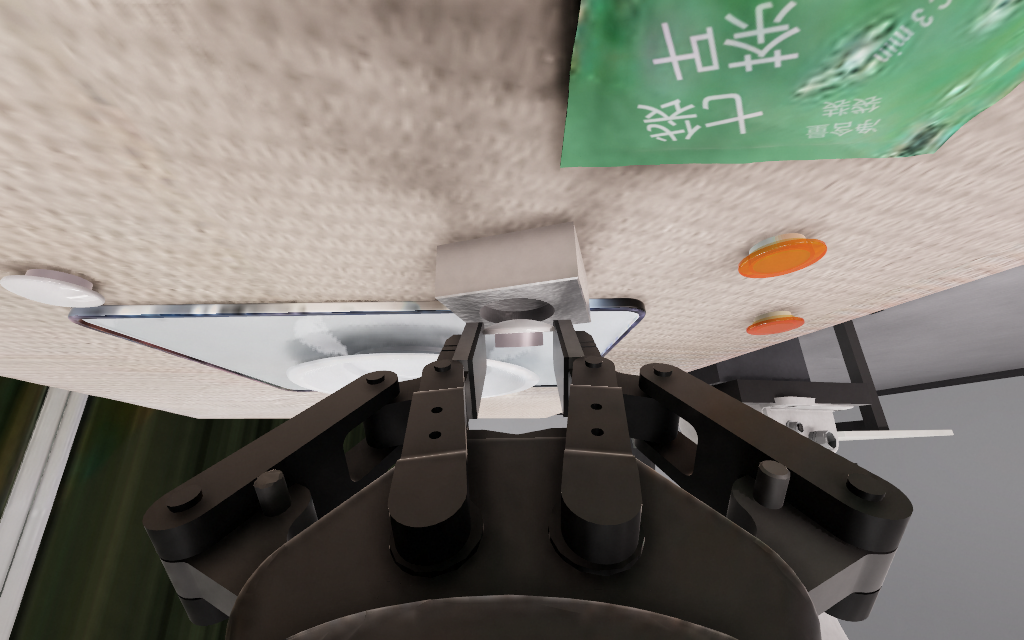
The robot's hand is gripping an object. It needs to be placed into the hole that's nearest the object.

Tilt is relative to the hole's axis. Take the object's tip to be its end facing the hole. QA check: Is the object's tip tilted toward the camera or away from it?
The tip is tilted 17.3° toward the camera.
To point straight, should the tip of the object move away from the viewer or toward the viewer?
away
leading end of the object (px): (518, 319)
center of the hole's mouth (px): (517, 312)
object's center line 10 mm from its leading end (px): (519, 344)
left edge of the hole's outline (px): (479, 314)
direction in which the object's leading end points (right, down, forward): [-0.05, -1.00, 0.04]
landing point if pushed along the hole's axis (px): (517, 312)
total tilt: 17.3°
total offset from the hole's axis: 0.7 mm
